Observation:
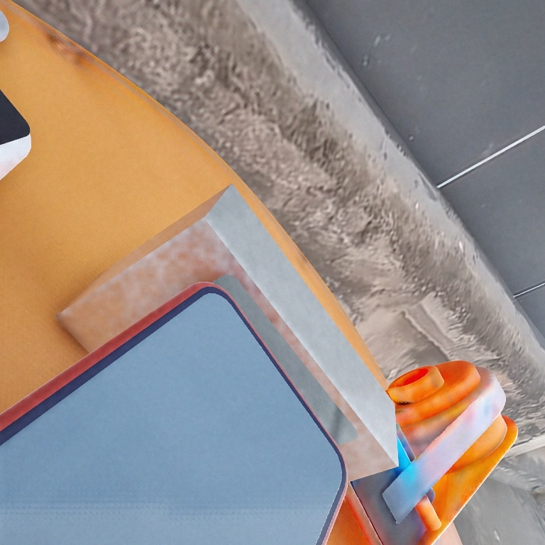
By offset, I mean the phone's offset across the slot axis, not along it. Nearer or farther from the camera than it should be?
nearer

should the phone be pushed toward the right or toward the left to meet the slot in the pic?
toward the right

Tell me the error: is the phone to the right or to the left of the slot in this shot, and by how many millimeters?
To the left, 3 millimeters

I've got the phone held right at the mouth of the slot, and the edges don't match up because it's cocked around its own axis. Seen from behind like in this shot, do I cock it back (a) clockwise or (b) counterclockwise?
a

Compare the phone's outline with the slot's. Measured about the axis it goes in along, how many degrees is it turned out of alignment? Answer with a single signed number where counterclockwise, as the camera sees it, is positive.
+5 degrees

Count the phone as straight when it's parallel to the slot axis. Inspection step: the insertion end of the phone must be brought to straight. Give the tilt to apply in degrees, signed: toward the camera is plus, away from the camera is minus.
2°

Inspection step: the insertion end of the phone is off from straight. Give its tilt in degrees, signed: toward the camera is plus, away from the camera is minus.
-2°

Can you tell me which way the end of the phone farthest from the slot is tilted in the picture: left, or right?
Left

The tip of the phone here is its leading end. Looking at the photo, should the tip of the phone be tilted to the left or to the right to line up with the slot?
To the left.
